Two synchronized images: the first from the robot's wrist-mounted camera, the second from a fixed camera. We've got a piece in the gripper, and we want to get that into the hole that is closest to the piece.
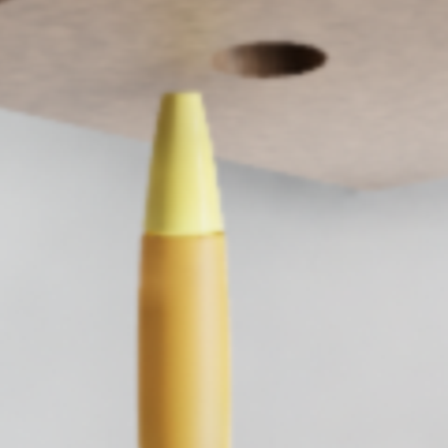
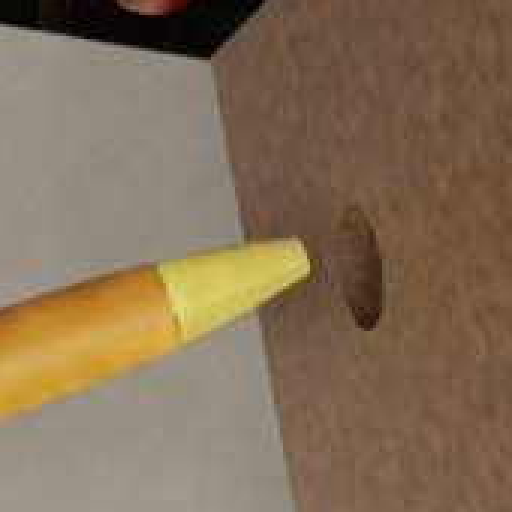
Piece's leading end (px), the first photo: [181, 92]
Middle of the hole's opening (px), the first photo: [268, 60]
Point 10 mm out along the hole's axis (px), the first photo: [270, 150]
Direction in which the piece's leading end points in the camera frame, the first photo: [-0.01, -1.00, 0.05]
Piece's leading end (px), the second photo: [303, 254]
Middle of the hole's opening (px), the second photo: [360, 267]
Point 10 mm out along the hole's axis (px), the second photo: [266, 280]
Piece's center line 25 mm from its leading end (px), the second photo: [78, 335]
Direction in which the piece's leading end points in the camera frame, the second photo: [0.93, -0.34, 0.16]
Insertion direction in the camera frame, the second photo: [0.94, -0.15, 0.31]
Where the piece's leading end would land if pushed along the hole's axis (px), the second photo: [324, 251]
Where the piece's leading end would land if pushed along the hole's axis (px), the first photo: [180, 72]

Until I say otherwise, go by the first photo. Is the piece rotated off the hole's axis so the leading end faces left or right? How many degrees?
Right, 0.2°

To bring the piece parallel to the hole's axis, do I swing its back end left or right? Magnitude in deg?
Right, 0.2°

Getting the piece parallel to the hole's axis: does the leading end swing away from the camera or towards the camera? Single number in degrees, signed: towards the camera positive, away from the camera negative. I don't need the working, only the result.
-14.1

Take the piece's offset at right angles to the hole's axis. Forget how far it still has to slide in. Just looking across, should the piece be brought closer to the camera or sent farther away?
closer

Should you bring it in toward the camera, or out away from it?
In toward the camera

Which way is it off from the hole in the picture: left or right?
Left
